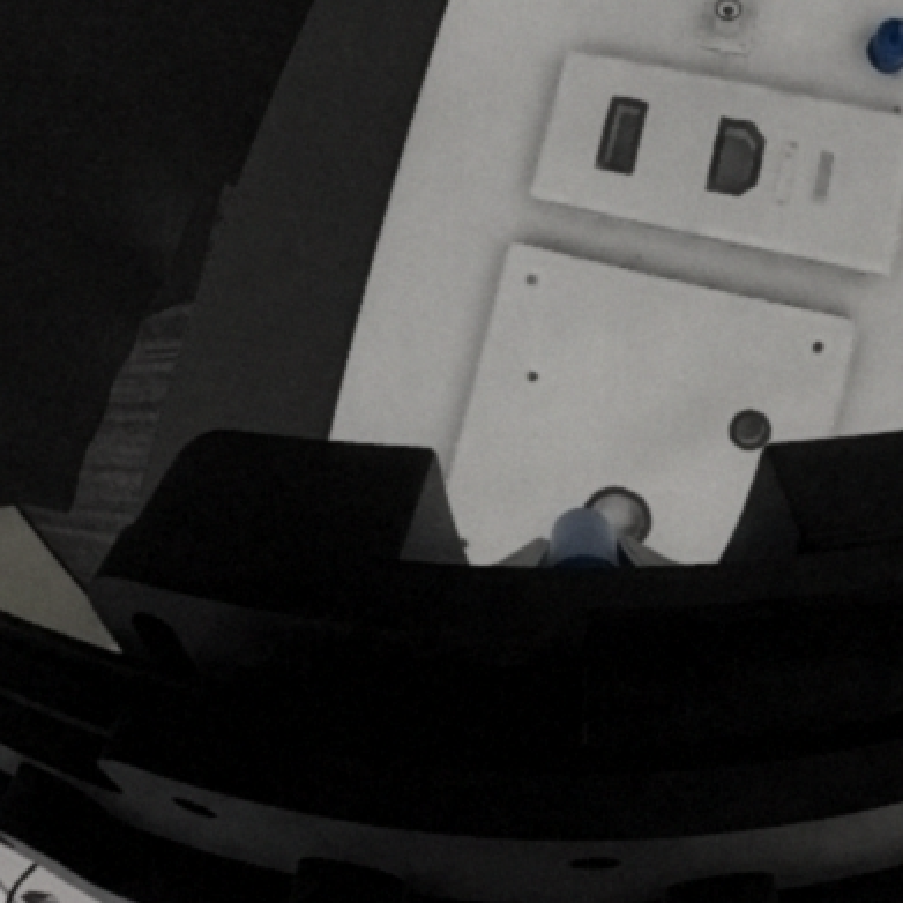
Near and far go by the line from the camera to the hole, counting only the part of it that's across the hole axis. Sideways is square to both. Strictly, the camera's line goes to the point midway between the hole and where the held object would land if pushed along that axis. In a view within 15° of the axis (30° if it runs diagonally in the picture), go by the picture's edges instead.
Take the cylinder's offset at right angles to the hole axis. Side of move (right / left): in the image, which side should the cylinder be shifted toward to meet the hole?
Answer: Right

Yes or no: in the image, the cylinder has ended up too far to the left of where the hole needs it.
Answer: Yes

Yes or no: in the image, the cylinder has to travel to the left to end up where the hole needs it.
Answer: No

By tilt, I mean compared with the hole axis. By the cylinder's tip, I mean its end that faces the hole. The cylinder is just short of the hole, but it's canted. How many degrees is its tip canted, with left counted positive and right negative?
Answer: +7°

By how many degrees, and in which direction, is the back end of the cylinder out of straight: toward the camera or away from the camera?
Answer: 8°, toward the camera

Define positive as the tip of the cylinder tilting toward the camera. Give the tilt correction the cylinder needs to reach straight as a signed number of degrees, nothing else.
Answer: 8

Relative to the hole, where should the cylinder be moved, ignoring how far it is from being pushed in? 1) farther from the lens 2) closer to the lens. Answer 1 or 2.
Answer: 1

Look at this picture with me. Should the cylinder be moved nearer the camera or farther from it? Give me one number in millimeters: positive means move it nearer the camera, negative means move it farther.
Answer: -3.2 mm

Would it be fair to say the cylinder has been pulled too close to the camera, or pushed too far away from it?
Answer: pulled
